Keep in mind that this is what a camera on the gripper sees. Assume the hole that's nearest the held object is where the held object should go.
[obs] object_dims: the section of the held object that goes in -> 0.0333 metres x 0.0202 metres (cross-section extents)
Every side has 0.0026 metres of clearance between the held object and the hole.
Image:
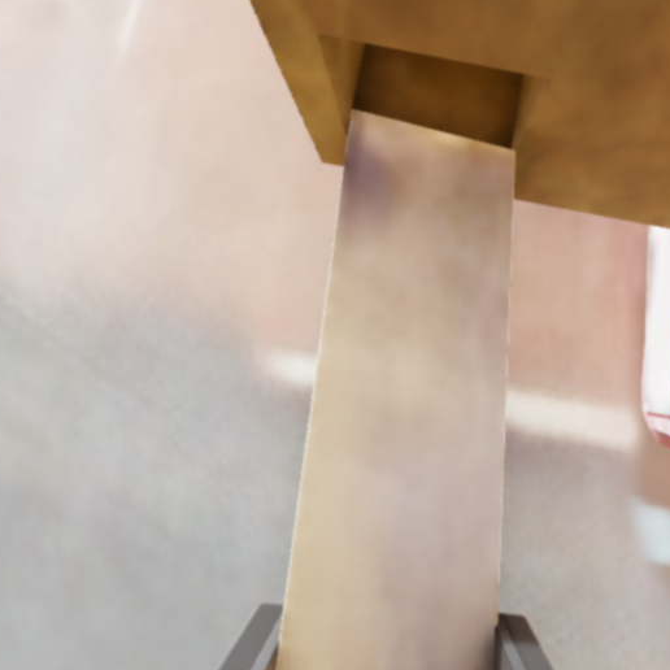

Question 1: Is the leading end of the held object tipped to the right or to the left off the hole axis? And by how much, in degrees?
Left, 5 degrees
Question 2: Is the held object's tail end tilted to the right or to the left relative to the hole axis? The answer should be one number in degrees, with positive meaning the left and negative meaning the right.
-5
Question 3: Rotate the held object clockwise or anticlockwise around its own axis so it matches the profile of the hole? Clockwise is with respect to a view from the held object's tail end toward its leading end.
Anticlockwise
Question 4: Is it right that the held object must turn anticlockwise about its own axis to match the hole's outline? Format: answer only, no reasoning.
Yes
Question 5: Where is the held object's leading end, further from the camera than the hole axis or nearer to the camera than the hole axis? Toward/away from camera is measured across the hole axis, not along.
Further
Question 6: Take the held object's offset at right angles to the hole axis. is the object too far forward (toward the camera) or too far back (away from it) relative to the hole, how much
too far back, 8.7 mm
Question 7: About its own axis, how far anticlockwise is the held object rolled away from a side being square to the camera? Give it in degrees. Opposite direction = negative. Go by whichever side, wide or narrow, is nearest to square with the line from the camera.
-10
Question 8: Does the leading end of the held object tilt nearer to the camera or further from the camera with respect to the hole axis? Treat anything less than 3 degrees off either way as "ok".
Further
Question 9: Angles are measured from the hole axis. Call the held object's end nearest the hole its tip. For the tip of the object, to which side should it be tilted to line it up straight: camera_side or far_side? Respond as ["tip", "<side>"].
["tip", "camera_side"]
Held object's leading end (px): (425,162)
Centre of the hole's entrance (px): (430,112)
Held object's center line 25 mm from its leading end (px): (415,269)
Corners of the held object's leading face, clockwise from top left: (351,107), (517,149), (478,200), (348,173)
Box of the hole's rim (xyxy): [316, 33, 553, 166]
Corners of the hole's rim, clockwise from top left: (316,33), (553,79), (508,166), (345,134)
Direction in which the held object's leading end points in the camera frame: [0.09, -0.98, 0.18]
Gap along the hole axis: 5.2 mm
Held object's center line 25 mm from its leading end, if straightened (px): (404,271)
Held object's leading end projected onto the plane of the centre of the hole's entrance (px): (429,140)
